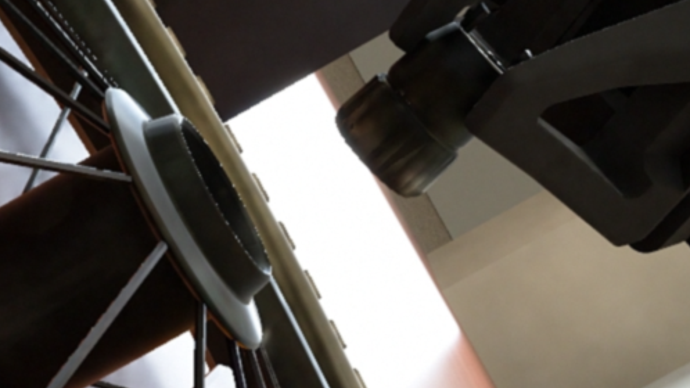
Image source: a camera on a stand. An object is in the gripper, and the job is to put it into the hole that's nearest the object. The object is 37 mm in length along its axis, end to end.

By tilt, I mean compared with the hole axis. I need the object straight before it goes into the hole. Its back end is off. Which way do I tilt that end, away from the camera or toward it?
Away from the camera.
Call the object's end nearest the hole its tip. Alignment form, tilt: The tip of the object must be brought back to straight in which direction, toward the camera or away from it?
The tip must be brought back 8° toward the camera.
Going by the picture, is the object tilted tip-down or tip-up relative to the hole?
tip-down
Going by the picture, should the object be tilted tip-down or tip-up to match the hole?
tip-up
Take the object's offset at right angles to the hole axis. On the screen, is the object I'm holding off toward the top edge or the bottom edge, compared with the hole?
bottom
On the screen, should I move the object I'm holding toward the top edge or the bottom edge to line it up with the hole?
top
